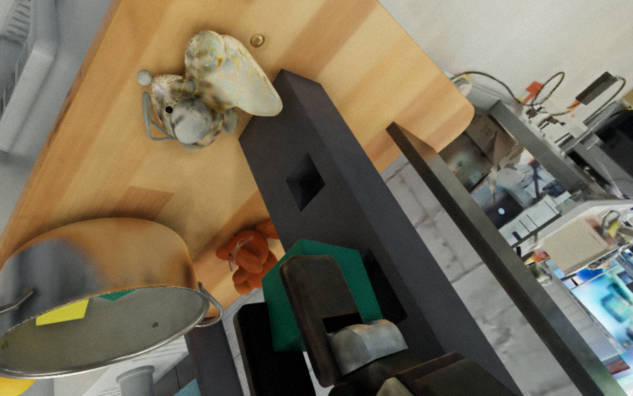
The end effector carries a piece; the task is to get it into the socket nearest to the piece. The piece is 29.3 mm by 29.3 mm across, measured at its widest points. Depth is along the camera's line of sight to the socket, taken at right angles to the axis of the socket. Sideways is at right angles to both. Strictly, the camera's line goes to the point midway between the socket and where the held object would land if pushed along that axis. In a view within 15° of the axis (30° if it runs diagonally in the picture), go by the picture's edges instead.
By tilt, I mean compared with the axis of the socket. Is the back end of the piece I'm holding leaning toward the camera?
No.
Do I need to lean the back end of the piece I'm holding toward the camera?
Yes.
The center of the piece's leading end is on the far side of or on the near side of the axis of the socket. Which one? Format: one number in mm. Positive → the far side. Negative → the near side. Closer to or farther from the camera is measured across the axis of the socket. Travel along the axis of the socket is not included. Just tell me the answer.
0.6
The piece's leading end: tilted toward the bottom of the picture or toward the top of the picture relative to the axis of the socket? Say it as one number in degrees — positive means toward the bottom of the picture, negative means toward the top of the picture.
12
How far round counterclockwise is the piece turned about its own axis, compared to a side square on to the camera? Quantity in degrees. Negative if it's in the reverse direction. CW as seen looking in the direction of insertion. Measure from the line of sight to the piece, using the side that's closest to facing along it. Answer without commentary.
31
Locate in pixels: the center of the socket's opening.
(362, 298)
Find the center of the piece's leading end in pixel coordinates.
(347, 300)
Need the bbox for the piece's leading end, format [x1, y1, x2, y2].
[317, 249, 384, 351]
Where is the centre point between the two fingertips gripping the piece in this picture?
(276, 284)
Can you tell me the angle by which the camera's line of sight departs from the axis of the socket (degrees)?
40
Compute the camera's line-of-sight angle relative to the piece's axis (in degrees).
48
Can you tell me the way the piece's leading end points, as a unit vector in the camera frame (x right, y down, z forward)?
[0.79, 0.23, 0.57]
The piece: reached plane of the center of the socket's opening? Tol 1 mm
No
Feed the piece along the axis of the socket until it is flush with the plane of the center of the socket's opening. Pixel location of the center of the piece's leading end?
(361, 297)
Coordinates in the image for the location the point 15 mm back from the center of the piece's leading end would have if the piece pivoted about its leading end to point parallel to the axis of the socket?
(320, 305)
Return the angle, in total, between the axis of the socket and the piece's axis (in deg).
12
